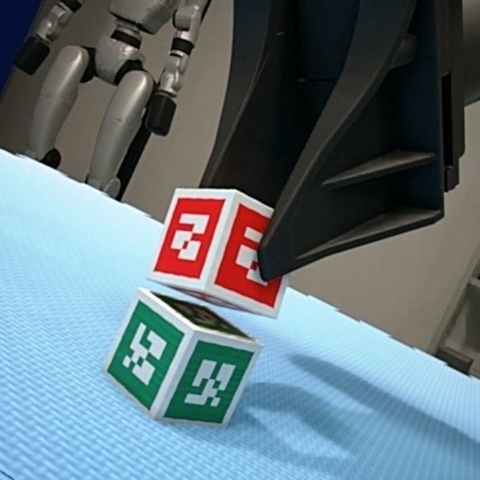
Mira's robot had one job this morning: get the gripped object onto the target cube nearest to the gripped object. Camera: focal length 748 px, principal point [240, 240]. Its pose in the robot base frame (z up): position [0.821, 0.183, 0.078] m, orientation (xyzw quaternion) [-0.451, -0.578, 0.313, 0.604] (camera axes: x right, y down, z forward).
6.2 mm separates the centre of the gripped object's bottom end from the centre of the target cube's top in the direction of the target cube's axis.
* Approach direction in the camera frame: [-0.42, 0.91, 0.07]
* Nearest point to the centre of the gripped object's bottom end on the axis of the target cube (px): [209, 299]
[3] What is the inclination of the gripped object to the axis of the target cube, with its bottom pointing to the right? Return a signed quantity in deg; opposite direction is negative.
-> 7
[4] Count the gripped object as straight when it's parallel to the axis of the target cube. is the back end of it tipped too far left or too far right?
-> left
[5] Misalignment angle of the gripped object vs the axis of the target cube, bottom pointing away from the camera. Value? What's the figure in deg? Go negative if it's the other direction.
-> -14
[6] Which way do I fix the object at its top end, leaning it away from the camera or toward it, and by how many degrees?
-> Toward the camera, 14°
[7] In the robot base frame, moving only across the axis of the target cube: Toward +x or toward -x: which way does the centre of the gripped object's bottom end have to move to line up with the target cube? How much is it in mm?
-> +x, 0.4 mm
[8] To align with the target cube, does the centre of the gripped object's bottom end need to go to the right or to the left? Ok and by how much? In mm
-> Left, 0.5 mm
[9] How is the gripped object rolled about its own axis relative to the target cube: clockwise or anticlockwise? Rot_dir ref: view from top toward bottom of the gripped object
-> Clockwise
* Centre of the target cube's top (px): [201, 315]
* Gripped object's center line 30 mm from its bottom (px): [237, 214]
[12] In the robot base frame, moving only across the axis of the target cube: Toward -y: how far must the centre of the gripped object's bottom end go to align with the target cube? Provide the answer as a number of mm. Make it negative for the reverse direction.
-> 0.6
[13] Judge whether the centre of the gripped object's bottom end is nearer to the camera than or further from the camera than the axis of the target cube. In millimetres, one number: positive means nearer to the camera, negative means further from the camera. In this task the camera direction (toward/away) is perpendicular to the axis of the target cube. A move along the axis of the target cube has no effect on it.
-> -0.5
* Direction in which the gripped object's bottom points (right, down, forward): [-0.30, 0.94, -0.17]
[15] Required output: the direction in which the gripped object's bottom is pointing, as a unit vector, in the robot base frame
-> [0.26, 0.07, -0.96]
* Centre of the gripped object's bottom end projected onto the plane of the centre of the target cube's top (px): [202, 316]
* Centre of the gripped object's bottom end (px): [210, 299]
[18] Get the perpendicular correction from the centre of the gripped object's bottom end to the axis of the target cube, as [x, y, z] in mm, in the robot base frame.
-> [0.4, -0.6, 0.0]
